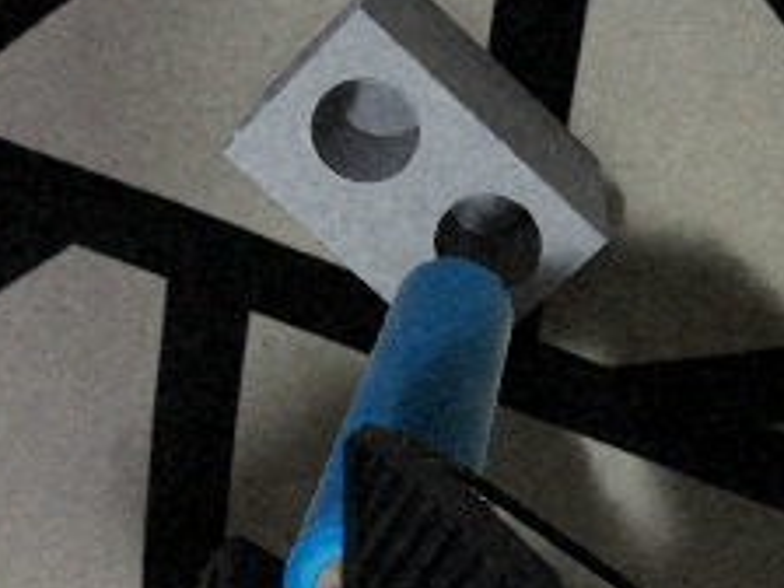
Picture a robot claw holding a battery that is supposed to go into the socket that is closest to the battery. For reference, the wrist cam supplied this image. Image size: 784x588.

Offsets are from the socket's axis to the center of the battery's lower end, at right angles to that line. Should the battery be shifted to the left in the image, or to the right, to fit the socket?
It should be shifted to the right.
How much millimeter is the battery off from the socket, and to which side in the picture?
4.1 mm to the left
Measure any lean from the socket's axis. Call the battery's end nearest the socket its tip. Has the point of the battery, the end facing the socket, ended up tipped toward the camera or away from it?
Toward the camera
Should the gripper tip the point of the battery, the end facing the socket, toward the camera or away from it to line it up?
Away from it
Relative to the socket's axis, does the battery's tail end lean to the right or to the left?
left
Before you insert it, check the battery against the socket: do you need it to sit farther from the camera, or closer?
Farther
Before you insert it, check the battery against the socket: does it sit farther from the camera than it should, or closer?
Closer
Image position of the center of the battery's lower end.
(453, 310)
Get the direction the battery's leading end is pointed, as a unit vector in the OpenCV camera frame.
[0.13, -0.33, 0.94]
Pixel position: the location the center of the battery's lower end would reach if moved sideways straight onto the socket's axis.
(477, 334)
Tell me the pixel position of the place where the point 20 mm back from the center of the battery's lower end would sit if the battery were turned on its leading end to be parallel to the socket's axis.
(443, 372)
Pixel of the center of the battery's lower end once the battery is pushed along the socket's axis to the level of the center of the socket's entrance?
(467, 223)
